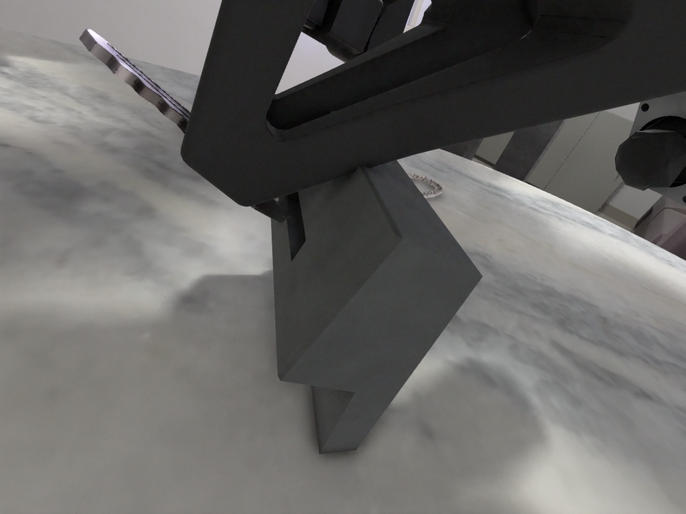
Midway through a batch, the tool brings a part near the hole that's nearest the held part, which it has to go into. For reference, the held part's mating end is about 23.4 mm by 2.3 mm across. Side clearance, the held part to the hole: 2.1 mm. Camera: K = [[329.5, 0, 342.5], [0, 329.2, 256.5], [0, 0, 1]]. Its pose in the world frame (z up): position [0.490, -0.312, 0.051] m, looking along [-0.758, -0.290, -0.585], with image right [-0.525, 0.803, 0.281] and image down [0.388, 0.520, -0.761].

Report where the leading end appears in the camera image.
[285, 205]
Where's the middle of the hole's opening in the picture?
[293, 215]
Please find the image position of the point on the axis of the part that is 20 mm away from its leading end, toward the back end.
[216, 146]
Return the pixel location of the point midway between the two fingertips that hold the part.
[219, 157]
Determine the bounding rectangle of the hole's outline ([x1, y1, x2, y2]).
[284, 178, 306, 261]
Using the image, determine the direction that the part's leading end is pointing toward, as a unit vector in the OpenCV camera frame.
[0.62, 0.53, 0.58]
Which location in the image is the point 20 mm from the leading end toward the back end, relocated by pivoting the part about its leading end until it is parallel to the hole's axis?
[202, 169]
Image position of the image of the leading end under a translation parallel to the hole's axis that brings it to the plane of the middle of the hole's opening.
[292, 208]
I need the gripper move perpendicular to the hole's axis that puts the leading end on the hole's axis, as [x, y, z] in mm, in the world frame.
[2.2, 2.2, 0.1]
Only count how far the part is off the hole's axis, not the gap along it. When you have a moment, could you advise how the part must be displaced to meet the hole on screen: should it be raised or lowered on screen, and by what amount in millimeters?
Lowered, 1.4 mm
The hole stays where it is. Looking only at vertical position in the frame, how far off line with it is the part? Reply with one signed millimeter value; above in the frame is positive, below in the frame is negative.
+1.4 mm
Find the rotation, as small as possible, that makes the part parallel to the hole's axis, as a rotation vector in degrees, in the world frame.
[12, 13, 1]
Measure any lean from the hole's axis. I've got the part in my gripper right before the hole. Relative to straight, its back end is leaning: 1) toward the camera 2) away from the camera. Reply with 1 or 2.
1
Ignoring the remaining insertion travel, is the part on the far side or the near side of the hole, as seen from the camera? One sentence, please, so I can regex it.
It is on the far side.
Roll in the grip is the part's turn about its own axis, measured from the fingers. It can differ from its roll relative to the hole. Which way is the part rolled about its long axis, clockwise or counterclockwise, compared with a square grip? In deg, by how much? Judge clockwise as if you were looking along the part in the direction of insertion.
Clockwise, 2°
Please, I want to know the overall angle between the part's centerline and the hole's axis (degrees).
18°
